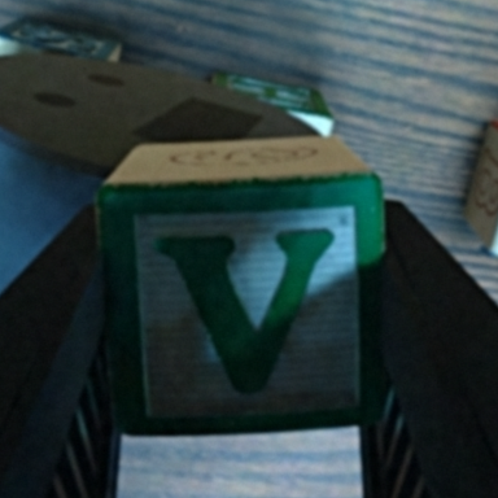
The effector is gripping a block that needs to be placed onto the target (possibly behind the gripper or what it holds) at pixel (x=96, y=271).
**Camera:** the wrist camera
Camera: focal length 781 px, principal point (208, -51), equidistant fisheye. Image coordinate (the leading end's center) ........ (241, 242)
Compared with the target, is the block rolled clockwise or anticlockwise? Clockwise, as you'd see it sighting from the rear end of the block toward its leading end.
Anticlockwise
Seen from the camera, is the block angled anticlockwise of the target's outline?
Yes
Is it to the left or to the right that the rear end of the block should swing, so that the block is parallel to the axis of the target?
Right
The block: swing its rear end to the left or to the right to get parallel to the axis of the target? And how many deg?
2 degrees right
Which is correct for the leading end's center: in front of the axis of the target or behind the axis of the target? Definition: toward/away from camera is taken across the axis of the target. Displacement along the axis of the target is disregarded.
In front
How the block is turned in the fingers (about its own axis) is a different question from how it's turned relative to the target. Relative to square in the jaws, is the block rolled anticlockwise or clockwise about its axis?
Anticlockwise
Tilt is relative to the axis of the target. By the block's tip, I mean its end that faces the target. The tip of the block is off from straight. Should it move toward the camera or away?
toward
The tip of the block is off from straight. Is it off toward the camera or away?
away
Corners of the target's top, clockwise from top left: (55, 160), (174, 187), (135, 369), (27, 343)
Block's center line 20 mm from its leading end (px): (243, 286)
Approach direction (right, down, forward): [0.03, -0.04, 1.00]
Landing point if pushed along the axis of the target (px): (240, 231)
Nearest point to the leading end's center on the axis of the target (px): (91, 283)
